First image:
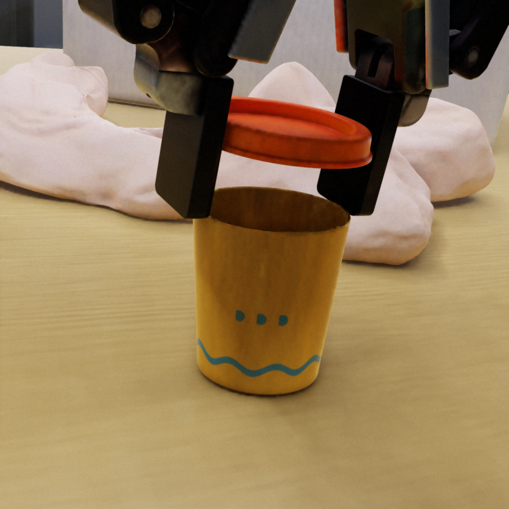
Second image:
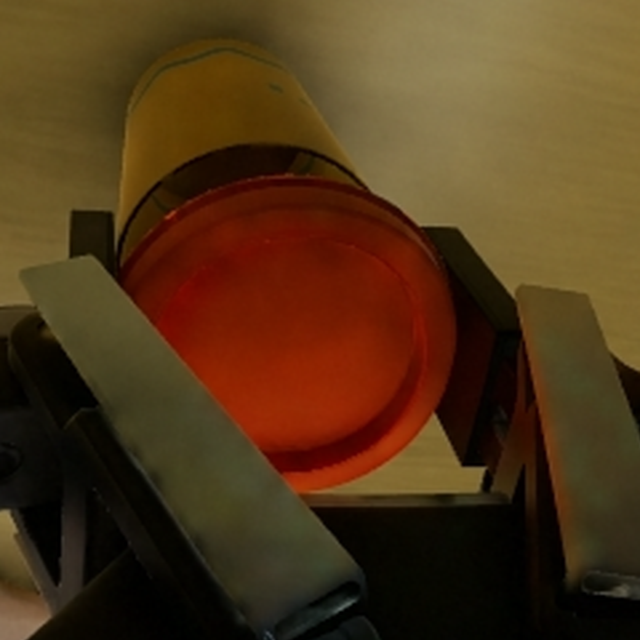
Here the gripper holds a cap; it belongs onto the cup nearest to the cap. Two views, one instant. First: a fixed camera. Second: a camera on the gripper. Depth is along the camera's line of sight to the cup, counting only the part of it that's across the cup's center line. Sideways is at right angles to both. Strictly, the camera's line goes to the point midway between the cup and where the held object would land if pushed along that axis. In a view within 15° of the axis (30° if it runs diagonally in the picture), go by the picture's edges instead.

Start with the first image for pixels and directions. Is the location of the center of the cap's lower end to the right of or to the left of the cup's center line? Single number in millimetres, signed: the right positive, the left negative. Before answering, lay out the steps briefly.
Leading end at x=278, y=142, cup at x=272, y=207
Gap along the axis ≈ 19.1 mm
Pushed straight on, it lands at x=271, y=207
Its miss has a component of 0.5 px to the left
Scale that way ≈ 3.43 px/mm
Offset = 0.5 / 3.43 = 0.1 mm
So: -0.1

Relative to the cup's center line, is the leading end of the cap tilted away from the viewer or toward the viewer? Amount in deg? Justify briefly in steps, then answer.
If it were straight, the cap would be seen about 78° from end-on
It's seen about 77° from end-on
Its back end leans 78 - 77 = 1° toward the viewer, so its leading end points away from the viewer
So: 1° away

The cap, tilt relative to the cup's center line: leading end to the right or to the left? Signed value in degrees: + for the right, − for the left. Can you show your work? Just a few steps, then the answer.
Leading end at x=278, y=142
10 mm back along its center line: x=284, y=108
If it were straight, that would be at x=282, y=107
The difference has a component of 1.9 px to the right
At about 3.59 px/mm, that's 1.9 / 3.59 = 0.5 mm
Its back end leans asin(0.5 / 10) = 3° that way, so its leading end points to the left
So: -3
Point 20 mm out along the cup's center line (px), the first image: x=279, y=140
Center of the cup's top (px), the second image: x=256, y=267
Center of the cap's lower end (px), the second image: x=280, y=336
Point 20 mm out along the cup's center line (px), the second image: x=282, y=338
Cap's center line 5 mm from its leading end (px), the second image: x=286, y=355
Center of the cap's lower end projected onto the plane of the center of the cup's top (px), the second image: x=256, y=269
